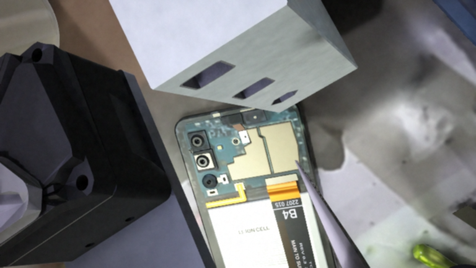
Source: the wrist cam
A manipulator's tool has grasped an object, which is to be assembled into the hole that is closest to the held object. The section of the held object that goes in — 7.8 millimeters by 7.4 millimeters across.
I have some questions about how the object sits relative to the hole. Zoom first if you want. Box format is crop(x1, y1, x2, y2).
crop(160, 20, 400, 260)
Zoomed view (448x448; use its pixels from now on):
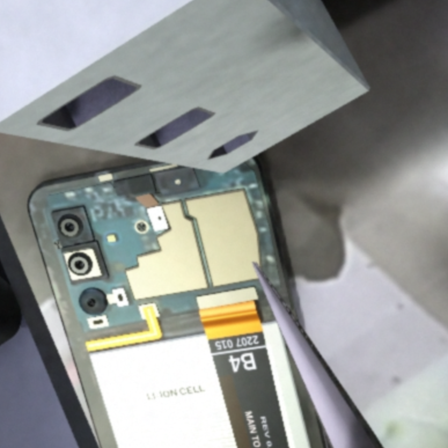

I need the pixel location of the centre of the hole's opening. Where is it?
(175, 129)

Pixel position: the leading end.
(254, 262)

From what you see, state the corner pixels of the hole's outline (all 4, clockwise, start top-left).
(136, 143), (194, 108), (213, 115), (158, 148)

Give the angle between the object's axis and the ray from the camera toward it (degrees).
83 degrees

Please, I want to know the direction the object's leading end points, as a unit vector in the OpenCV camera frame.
[-0.46, -0.86, 0.21]

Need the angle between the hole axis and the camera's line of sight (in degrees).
77 degrees

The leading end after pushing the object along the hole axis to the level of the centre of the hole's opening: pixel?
(182, 123)

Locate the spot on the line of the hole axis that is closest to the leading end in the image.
(246, 266)

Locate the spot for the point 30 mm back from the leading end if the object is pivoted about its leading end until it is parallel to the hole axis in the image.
(328, 405)

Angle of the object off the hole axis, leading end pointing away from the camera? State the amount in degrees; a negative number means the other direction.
+2

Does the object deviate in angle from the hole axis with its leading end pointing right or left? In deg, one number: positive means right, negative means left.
-1

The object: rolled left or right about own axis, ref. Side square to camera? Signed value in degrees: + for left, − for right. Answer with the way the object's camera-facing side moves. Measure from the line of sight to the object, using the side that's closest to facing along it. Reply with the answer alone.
+7

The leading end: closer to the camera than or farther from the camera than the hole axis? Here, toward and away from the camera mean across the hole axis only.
Closer

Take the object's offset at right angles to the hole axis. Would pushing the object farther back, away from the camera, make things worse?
No
